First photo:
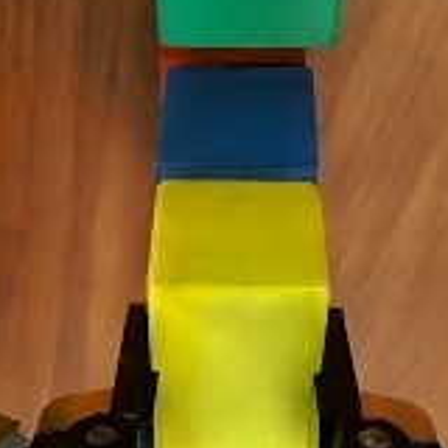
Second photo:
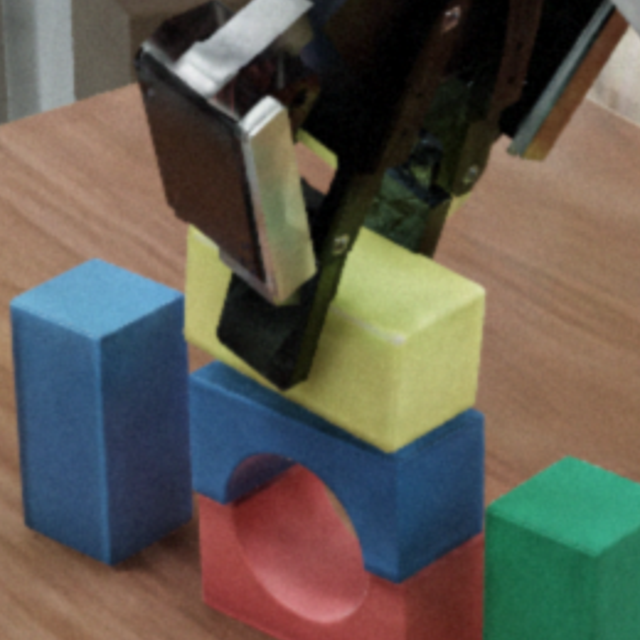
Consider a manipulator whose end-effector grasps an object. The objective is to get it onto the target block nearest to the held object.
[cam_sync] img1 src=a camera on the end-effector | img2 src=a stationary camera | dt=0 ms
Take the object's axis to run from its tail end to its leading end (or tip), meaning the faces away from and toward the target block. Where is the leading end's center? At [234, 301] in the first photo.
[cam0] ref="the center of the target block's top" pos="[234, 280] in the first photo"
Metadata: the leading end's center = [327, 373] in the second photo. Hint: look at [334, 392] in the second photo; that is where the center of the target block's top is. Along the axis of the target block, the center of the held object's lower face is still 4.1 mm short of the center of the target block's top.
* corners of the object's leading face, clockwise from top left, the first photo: [157, 175], [319, 178], [297, 402], [166, 400]
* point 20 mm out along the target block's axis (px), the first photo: [233, 359]
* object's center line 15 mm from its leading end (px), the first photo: [234, 356]
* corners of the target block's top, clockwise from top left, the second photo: [184, 373], [276, 323], [488, 412], [397, 466]
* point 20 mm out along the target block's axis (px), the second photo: [333, 309]
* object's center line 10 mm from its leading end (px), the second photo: [330, 333]
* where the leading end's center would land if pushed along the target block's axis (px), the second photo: [328, 390]
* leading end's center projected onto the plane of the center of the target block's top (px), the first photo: [235, 286]

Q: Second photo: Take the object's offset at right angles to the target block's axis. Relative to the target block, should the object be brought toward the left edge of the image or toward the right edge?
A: It should be brought toward the right edge.

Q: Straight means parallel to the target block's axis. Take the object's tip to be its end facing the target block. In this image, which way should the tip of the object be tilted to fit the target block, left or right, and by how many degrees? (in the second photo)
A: Right, 4 degrees

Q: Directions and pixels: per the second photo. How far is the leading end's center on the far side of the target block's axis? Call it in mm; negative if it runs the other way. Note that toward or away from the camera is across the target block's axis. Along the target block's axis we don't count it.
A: 1.1

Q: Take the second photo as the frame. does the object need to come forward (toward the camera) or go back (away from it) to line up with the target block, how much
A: forward, 1.1 mm

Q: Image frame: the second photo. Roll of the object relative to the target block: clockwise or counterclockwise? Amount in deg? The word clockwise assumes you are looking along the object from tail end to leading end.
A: 0°

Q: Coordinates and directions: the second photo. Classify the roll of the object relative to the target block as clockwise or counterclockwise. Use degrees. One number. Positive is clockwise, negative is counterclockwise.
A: 0

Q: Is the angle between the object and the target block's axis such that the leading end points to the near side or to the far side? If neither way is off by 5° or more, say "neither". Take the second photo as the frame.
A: neither

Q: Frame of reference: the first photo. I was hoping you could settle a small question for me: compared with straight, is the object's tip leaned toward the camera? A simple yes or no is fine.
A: No

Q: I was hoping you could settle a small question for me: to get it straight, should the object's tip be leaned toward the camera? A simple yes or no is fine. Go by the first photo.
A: Yes
